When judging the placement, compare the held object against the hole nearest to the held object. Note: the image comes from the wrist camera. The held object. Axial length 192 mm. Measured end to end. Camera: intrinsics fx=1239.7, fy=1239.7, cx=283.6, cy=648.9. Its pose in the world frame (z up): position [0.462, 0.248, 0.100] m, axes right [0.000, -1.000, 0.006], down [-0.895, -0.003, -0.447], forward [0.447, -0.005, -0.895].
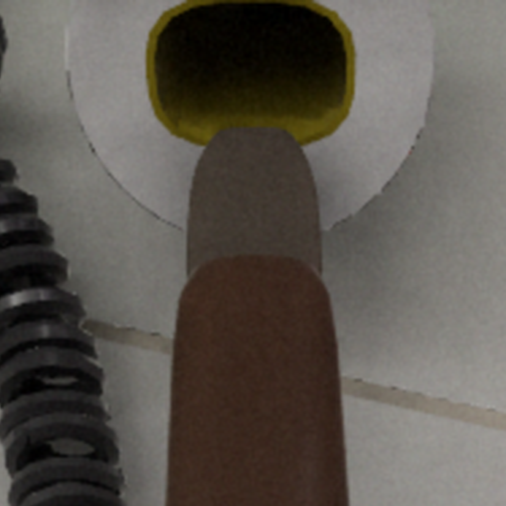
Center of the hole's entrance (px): (250, 75)
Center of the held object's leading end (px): (252, 130)
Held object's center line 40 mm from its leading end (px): (255, 409)
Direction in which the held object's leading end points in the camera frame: [-0.02, -0.90, 0.43]
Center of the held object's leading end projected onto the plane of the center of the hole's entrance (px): (253, 110)
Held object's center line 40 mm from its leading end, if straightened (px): (245, 309)
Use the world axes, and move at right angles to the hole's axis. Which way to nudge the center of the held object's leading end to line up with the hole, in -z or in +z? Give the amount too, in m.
+z, 0.0039 m
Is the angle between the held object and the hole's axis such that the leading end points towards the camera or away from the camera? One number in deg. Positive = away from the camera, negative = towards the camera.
-19
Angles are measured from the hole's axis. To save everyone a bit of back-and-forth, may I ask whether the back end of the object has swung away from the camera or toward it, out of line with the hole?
Away
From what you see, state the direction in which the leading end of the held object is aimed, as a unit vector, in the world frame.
[1.00, 0.02, 0.02]
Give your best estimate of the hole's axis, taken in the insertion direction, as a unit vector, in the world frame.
[0.95, 0.00, -0.30]
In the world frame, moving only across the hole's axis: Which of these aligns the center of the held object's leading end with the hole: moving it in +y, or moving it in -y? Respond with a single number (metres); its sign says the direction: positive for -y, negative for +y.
-0.0002
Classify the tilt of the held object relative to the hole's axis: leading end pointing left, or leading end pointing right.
Left
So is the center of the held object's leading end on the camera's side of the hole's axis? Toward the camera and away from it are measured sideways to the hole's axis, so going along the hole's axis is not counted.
No
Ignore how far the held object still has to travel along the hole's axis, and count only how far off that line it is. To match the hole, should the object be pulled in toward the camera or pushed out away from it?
Pulled in
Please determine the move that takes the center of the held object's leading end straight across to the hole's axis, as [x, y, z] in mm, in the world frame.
[1.2, 0.2, 3.9]
